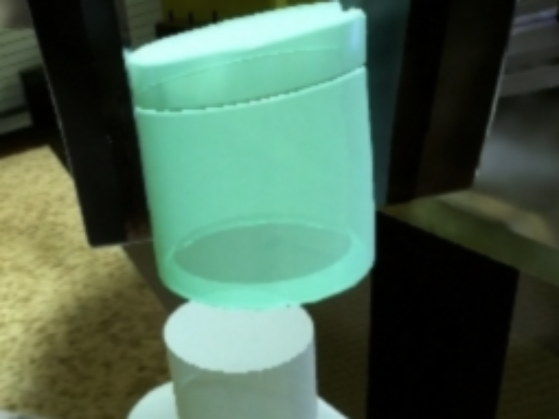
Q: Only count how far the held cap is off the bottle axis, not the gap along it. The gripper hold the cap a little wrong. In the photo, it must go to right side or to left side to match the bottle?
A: Left side

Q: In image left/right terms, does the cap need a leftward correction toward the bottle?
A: Yes

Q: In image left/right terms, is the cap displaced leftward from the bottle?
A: No

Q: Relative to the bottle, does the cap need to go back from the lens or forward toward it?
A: Back from the lens, 1 mm.

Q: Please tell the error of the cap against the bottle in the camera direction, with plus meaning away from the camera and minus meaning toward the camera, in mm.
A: -1 mm

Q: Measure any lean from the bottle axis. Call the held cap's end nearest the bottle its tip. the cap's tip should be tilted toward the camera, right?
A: no
